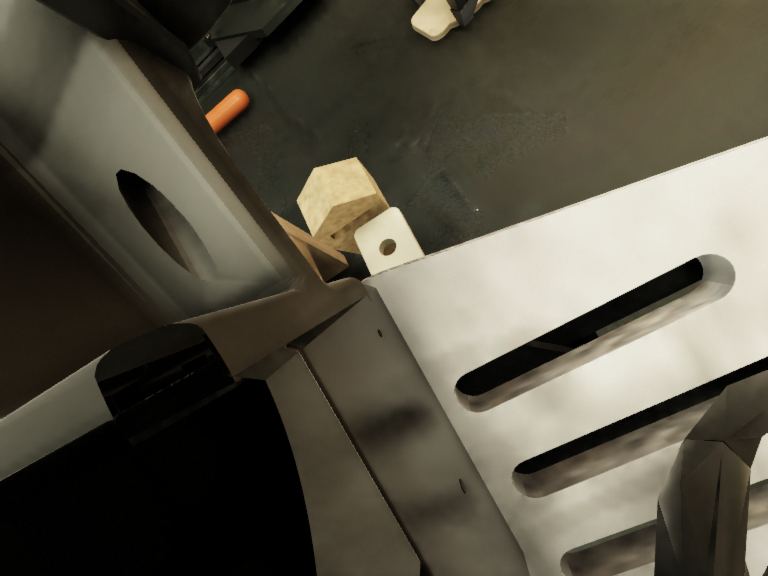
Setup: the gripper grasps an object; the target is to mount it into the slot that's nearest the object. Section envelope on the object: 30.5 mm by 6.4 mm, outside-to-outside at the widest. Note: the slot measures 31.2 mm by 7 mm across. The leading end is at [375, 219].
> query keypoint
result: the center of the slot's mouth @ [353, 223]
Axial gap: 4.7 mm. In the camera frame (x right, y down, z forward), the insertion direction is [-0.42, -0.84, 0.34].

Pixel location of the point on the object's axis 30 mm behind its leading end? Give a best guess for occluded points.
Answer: [395, 260]
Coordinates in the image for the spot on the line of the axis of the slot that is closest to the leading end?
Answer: [357, 230]
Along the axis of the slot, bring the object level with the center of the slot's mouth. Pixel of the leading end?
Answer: [372, 213]
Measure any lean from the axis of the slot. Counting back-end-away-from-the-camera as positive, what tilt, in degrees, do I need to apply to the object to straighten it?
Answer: 5 degrees
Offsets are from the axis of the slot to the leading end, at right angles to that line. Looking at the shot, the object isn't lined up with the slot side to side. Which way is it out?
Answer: Right
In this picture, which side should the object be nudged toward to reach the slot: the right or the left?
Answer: It should be nudged toward the left.
